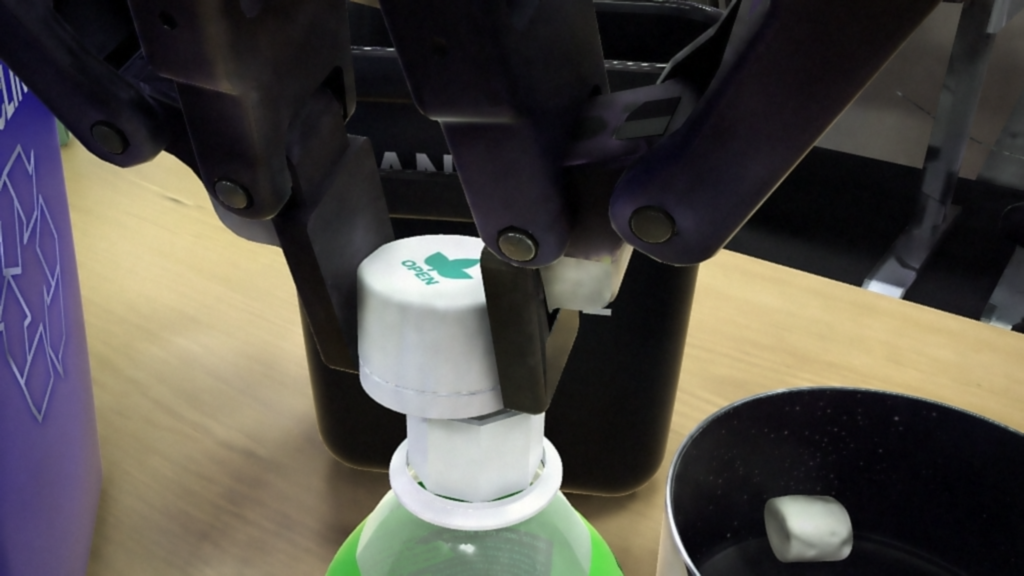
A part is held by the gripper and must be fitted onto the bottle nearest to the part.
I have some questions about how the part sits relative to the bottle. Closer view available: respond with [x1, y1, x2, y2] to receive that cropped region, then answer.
[270, 170, 600, 500]
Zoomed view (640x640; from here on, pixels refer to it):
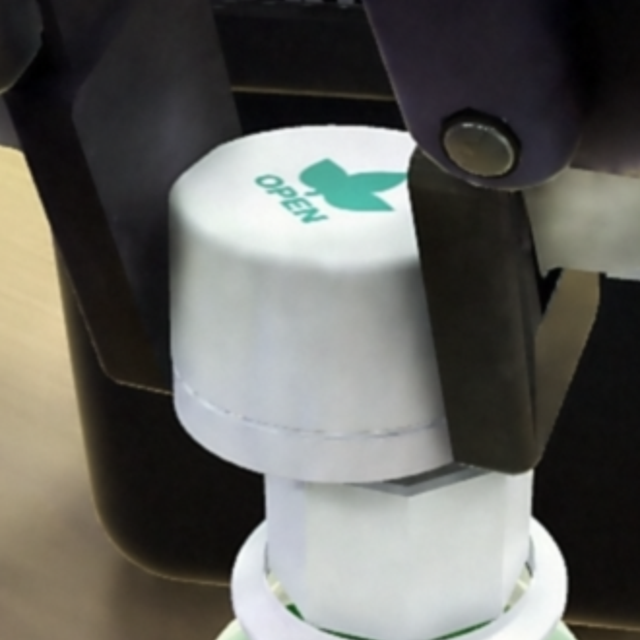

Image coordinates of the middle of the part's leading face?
[340, 395]

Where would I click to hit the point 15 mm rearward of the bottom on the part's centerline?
[342, 245]

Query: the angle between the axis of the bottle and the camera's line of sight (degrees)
56

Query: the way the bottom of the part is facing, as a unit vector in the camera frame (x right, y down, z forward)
[-0.04, 0.91, 0.42]

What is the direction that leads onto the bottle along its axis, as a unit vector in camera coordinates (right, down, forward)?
[-0.02, 0.88, 0.47]

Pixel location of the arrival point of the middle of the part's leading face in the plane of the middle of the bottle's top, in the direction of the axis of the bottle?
[341, 422]

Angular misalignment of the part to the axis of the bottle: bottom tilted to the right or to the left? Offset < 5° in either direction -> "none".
none

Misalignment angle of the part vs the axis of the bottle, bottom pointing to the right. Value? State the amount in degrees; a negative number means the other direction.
-2

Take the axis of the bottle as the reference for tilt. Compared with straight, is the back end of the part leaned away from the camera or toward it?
Away from the camera

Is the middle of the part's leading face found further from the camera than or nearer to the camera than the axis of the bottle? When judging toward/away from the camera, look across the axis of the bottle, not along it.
Nearer
